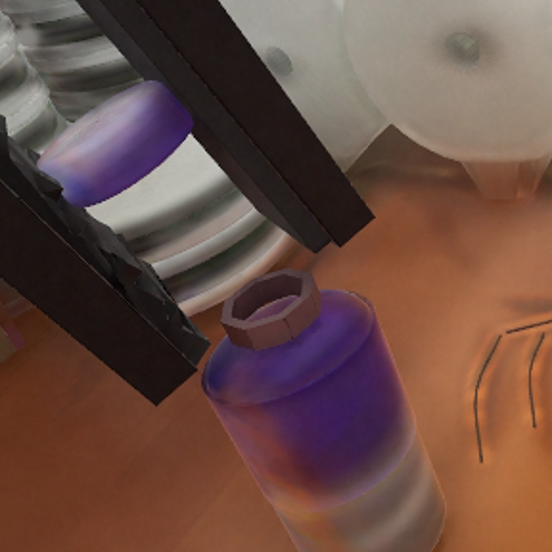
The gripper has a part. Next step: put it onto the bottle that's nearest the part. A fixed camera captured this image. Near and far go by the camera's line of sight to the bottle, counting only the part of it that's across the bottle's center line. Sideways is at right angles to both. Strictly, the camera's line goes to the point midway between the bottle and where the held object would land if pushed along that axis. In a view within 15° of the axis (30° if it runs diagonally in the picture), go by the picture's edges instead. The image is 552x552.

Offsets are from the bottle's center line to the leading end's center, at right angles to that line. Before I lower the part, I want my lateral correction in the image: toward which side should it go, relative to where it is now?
The right.

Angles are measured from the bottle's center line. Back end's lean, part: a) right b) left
b

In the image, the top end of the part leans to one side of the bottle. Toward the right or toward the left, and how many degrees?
Toward the left, 14°

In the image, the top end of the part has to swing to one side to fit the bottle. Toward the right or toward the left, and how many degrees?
Toward the right, 14°
